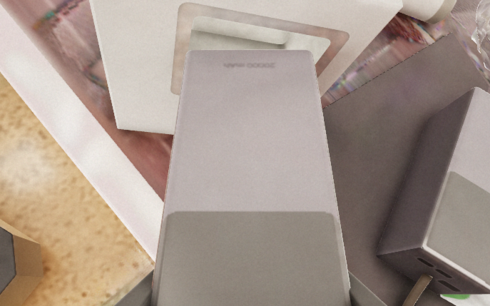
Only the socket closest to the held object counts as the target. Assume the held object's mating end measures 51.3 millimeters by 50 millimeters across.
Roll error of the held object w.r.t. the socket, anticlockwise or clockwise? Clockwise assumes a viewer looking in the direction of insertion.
Anticlockwise
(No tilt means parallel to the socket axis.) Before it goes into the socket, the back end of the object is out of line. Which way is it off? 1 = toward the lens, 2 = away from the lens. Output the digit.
1
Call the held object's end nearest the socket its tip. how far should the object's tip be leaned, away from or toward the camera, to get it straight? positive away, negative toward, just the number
-16°
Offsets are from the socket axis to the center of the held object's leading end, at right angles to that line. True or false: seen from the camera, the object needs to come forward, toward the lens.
True
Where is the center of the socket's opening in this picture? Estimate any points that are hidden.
(248, 67)
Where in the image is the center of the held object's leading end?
(248, 92)
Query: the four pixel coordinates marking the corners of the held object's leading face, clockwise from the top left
(186, 47), (312, 47), (297, 127), (199, 127)
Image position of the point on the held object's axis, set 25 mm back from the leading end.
(249, 135)
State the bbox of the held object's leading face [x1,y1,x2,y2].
[186, 47, 312, 127]
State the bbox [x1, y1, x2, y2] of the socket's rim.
[181, 14, 333, 103]
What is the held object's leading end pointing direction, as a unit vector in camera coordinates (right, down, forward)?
[0.01, -0.83, 0.55]
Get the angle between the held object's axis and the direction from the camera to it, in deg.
44°
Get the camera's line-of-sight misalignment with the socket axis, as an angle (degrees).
56°
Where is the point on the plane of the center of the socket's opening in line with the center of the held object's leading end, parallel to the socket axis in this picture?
(248, 73)
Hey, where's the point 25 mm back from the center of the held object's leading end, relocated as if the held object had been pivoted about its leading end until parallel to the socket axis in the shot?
(248, 143)
